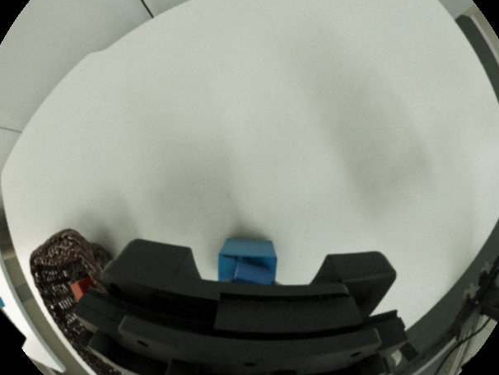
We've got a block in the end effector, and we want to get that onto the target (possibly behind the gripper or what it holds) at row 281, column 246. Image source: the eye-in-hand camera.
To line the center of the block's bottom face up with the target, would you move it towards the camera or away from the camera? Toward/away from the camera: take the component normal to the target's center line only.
Away

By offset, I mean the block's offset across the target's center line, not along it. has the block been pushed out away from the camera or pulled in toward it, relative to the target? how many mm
pulled in toward the camera, 2.4 mm

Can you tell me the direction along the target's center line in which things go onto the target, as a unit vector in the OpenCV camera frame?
[0.02, 0.01, 1.00]

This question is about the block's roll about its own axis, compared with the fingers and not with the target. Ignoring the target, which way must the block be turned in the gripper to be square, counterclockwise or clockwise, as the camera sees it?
It must be turned counterclockwise in the gripper.

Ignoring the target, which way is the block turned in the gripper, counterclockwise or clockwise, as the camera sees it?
It's turned clockwise in the gripper.

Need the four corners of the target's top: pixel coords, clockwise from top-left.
[217, 253], [277, 257], [272, 305], [217, 301]

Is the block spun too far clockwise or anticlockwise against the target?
clockwise

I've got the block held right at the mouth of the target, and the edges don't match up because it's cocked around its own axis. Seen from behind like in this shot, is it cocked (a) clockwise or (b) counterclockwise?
a

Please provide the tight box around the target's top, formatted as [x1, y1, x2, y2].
[217, 253, 277, 305]

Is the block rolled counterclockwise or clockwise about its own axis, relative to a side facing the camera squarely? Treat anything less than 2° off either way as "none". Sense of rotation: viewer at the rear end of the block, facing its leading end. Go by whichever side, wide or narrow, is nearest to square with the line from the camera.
Clockwise

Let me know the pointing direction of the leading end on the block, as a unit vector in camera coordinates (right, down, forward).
[0.02, 0.00, 1.00]

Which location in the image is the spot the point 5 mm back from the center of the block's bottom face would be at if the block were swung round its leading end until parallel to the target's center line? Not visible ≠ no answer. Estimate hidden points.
[251, 282]

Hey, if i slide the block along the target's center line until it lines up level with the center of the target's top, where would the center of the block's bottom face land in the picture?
[251, 279]

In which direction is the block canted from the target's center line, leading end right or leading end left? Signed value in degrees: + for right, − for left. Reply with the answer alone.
0

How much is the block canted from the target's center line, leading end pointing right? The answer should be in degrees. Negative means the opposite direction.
0

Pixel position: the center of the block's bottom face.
[251, 279]

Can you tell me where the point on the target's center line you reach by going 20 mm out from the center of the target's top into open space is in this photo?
[245, 293]
